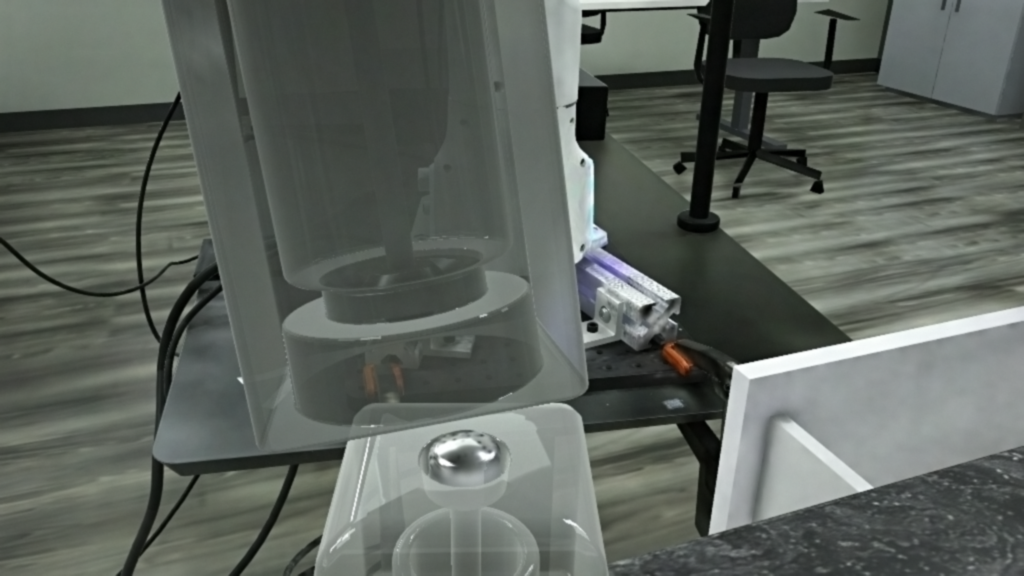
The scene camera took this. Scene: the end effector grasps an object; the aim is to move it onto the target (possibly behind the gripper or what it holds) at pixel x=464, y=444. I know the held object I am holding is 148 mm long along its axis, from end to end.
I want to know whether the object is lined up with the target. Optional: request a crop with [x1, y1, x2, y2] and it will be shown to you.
[130, 100, 590, 560]
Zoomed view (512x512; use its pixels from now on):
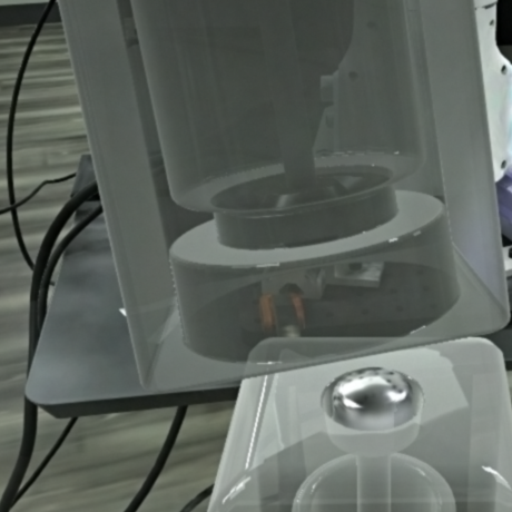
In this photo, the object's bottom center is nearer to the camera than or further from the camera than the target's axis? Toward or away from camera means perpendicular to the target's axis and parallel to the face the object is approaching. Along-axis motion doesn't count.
nearer
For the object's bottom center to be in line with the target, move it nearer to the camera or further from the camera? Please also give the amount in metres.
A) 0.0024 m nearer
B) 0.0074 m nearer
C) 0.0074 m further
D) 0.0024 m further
D
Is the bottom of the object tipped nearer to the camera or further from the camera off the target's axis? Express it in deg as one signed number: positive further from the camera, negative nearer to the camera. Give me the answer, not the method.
-12
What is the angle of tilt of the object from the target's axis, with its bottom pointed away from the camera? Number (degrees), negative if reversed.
-12
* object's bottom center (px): (322, 306)
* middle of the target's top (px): (372, 382)
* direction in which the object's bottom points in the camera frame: [0.13, 0.96, 0.23]
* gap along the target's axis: 0.0158 m
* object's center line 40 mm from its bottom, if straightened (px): (312, 40)
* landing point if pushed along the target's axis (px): (325, 394)
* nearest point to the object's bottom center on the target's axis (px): (371, 296)
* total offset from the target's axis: 0.0077 m
